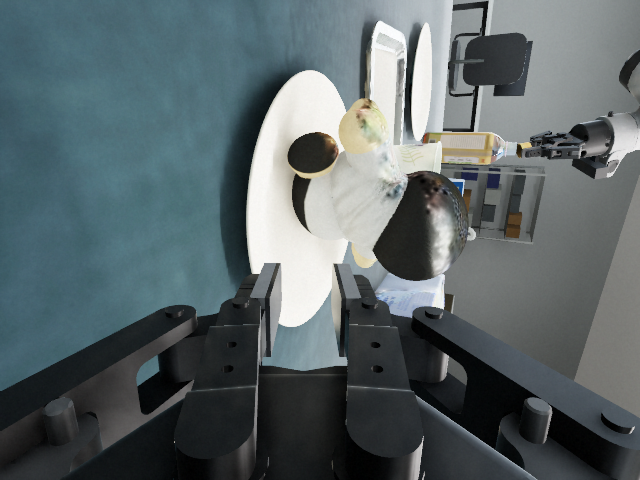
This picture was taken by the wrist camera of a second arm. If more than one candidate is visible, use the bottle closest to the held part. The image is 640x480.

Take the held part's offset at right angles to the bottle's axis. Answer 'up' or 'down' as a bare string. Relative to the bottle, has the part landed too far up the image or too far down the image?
down
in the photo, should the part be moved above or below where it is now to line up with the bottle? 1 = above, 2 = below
1
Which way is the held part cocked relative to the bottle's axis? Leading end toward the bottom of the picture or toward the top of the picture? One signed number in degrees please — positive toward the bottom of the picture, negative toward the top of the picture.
11
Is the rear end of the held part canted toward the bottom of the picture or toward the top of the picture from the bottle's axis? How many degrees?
Up, 11°
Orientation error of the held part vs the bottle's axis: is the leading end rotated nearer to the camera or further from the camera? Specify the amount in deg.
Nearer, 19°
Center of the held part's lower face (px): (519, 150)
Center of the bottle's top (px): (516, 149)
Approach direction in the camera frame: [-0.92, -0.12, 0.38]
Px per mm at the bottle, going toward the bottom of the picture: 0.5
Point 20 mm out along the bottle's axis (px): (526, 149)
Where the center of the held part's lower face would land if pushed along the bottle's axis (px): (515, 150)
